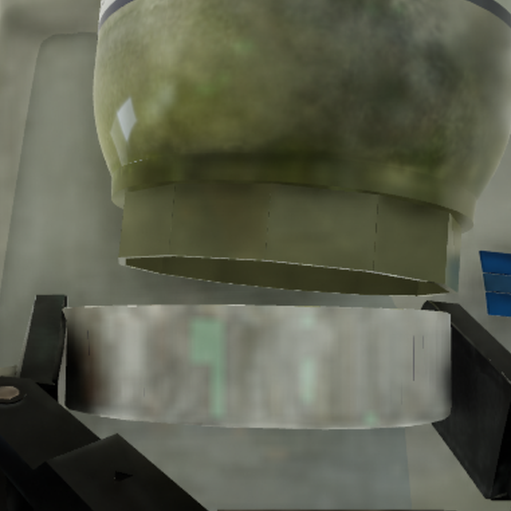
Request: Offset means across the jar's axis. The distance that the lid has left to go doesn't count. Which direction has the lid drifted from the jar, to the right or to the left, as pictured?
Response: It has drifted to the left.
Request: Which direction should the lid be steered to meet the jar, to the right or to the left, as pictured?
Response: It should be steered to the right.
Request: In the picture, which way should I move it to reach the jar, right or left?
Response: right
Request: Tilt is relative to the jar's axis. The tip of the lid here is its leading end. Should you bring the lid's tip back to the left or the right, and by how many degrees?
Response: The right, 5°
